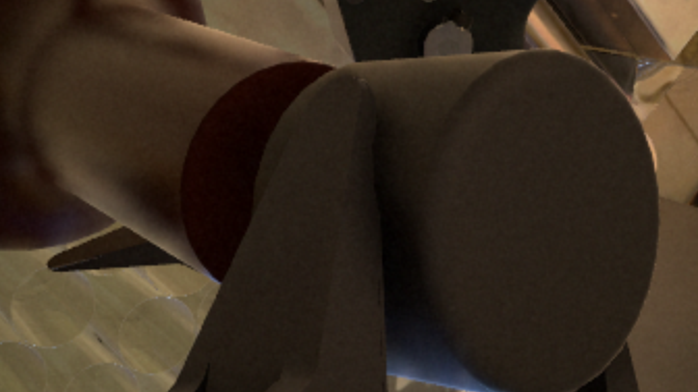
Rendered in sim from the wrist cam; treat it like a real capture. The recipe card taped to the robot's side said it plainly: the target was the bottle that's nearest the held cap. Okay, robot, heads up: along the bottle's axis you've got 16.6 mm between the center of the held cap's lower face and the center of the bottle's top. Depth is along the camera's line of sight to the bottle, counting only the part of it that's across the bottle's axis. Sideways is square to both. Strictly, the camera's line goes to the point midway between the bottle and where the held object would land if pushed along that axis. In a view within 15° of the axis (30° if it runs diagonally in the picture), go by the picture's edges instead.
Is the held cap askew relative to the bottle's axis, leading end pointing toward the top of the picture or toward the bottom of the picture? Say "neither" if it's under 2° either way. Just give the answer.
down

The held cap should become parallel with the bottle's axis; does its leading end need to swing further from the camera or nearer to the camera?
further
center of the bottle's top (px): (300, 186)
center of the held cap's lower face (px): (377, 214)
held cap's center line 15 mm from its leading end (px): (484, 221)
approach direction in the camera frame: [-0.51, -0.22, 0.83]
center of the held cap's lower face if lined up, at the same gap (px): (375, 219)
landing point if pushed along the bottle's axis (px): (302, 181)
